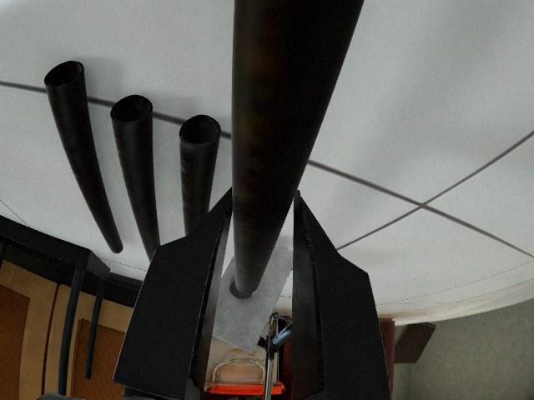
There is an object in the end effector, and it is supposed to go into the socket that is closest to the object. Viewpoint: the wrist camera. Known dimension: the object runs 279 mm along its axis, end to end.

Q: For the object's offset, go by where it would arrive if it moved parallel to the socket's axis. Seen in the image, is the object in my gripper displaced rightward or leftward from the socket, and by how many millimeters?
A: Rightward, 3 mm
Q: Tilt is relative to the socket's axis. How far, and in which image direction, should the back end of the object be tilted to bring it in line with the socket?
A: 3.5° to the right
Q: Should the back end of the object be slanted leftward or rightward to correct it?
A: It should be slanted rightward.
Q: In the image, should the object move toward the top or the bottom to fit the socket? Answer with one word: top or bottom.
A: bottom
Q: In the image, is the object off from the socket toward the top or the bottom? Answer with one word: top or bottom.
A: top
